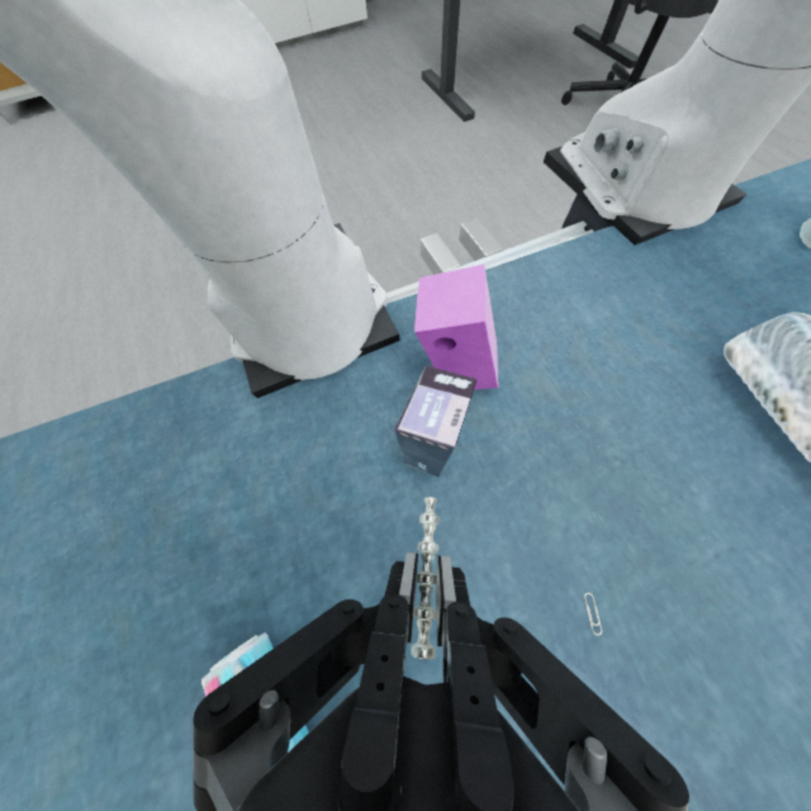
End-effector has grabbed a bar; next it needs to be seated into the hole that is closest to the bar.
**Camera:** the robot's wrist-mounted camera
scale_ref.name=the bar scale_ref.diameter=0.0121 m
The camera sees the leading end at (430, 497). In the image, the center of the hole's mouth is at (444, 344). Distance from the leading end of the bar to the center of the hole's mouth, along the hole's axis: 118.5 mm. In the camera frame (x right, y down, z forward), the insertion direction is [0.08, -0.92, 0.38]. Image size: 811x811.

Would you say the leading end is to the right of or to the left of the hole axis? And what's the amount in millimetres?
left, 5.0 mm
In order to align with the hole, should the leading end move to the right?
yes
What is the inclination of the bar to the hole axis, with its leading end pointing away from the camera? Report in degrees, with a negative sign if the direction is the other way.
9
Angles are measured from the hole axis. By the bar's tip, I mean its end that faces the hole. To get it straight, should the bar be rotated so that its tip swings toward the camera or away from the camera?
Toward the camera
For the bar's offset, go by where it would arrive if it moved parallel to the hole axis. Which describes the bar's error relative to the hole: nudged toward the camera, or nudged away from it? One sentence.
It's nudged toward the camera.
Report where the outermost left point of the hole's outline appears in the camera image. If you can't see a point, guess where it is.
(433, 343)
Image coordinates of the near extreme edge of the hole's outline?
(445, 337)
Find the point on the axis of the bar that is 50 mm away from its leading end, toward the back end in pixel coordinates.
(426, 589)
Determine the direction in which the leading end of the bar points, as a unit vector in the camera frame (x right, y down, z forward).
[0.09, -0.85, 0.52]
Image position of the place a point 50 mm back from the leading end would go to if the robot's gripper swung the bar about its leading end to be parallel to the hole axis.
(425, 588)
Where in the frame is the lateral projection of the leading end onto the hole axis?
(438, 498)
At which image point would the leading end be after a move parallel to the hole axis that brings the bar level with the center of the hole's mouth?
(438, 340)
